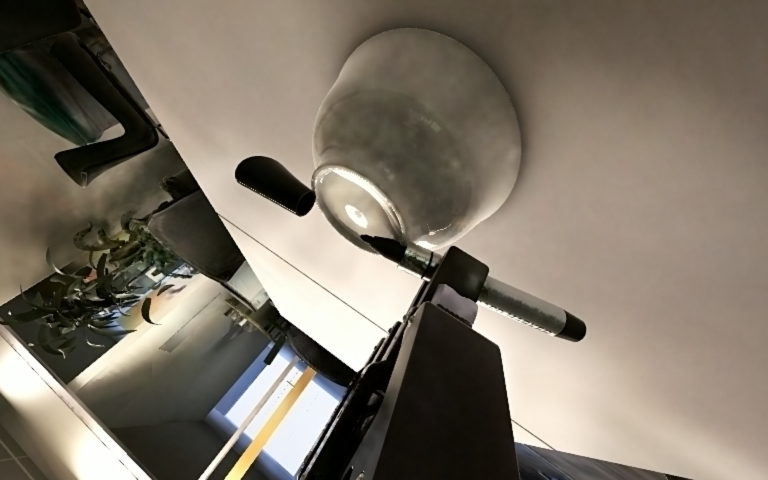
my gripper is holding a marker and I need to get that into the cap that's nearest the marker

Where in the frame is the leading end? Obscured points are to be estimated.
(360, 235)

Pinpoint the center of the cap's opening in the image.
(306, 203)

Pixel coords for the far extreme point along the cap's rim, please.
(311, 207)

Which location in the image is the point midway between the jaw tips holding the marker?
(459, 267)

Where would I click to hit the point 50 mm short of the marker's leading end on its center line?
(449, 275)

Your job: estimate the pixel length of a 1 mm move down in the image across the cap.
1.9

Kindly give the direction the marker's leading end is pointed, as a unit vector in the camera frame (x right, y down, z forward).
[-0.92, -0.40, 0.00]

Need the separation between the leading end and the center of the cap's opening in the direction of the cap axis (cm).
3.3 cm

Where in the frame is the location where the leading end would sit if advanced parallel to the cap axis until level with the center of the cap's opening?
(308, 205)

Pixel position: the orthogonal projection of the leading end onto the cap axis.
(358, 234)

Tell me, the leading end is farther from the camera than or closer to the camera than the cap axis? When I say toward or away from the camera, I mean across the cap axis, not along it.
Farther

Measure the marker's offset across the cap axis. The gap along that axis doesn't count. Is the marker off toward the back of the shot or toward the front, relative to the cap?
Toward the back

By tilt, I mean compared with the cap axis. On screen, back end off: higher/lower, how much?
Higher, 7.1°

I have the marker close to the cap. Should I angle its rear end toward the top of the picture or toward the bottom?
Bottom

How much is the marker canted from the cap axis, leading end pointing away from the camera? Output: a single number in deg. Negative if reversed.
-11.1

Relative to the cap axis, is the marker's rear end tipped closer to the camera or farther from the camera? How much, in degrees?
Farther, 11.1°
